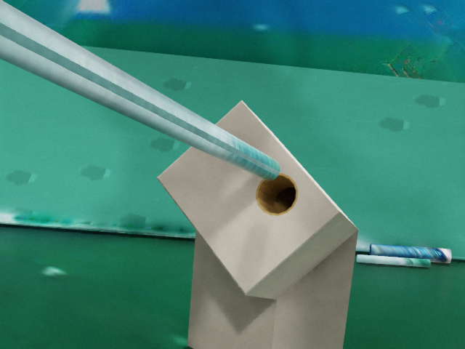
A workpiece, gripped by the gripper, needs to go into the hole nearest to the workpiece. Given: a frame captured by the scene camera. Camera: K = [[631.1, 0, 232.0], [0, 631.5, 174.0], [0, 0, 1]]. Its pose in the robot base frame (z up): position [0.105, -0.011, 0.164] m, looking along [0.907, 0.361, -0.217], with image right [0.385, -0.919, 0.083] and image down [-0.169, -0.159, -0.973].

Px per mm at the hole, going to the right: 2.9
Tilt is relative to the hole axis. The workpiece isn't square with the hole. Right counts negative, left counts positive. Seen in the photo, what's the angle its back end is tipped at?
2°
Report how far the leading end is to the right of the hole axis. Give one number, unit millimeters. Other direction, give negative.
-1.4
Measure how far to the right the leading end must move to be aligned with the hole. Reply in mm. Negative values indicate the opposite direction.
1.4
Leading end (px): (269, 169)
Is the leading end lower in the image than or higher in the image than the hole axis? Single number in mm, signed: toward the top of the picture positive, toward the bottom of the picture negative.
7.6
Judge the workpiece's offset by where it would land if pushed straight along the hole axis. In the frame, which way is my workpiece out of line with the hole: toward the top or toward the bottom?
top
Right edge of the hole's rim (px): (296, 193)
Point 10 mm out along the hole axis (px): (268, 188)
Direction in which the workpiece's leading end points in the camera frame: [0.35, 0.15, 0.93]
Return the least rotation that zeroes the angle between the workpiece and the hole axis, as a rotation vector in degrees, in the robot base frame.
[0, 4, 0]
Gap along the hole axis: 3.8 mm
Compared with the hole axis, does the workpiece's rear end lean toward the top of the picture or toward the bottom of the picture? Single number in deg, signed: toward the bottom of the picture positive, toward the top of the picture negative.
4
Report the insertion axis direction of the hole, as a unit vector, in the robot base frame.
[0.92, 0.00, -0.38]
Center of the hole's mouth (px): (276, 194)
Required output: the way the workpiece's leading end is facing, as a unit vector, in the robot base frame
[0.95, -0.01, -0.31]
